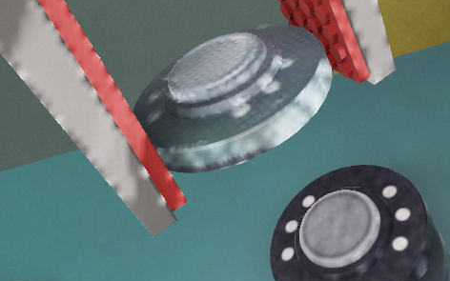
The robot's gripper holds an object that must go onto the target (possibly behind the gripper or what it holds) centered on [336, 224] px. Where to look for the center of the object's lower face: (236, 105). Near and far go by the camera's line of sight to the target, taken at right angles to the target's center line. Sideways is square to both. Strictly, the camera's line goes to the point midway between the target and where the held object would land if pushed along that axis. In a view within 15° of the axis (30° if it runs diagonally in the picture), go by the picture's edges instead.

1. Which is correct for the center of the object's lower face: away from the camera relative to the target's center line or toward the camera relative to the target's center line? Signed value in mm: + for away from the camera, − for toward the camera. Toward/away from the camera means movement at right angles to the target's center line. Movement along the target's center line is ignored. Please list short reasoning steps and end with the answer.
Leading end at (236, 105), target at (336, 224)
Gap along the axis ≈ 39.4 mm
Pushed straight on, it lands at (324, 214)
Its miss has a component of 15.3 px away from the camera
Scale that way ≈ 3.73 px/mm
Offset = 15.3 / 3.73 = 4.1 mm
=> +4.1
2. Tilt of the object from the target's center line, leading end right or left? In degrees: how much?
left, 11°
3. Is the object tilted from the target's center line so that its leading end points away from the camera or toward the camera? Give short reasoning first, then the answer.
If it were straight, the object would be seen about 49° from end-on
It's seen about 60° from end-on
Its top leans 60 - 49 = 11° away from the camera, so its leading end points toward the camera
=> toward
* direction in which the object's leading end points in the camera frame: [0.35, 0.74, 0.57]
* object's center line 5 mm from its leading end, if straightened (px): (222, 88)
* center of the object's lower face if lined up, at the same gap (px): (248, 115)
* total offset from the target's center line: 4.2 mm
